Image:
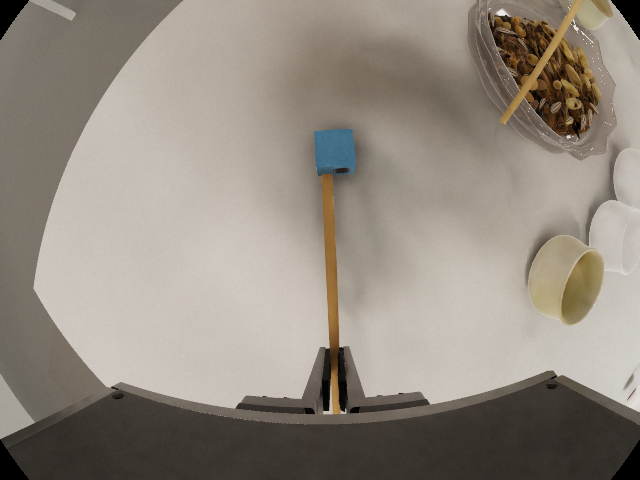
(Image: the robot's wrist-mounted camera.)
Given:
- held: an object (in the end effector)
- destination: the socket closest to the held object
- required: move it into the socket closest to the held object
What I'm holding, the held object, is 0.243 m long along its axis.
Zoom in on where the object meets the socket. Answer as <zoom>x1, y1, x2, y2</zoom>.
<zoom>270, 140, 370, 240</zoom>
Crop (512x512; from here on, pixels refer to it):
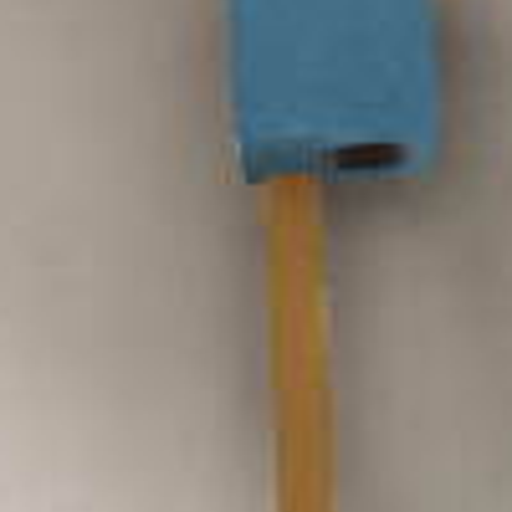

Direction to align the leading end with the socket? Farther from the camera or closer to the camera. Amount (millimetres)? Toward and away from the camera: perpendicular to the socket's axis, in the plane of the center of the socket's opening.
3.0 mm closer

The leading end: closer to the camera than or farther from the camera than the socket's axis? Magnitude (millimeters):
3.0 mm farther

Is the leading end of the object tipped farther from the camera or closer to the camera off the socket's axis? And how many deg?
3 deg closer
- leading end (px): [290, 177]
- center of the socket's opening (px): [365, 157]
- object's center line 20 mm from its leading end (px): [298, 337]
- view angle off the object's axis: 76 deg
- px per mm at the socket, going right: 8.3
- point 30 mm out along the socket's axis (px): [382, 402]
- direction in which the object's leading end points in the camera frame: [-0.05, -1.00, 0.00]
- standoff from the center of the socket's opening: 1.0 mm
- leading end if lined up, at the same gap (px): [366, 165]
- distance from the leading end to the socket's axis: 9.7 mm
